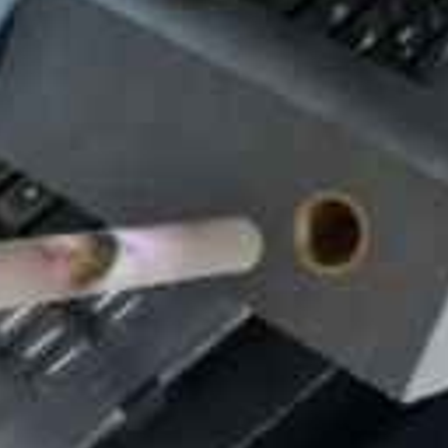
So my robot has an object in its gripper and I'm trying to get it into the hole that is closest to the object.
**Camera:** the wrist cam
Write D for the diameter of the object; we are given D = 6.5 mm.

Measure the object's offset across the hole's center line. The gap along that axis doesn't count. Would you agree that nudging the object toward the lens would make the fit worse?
No
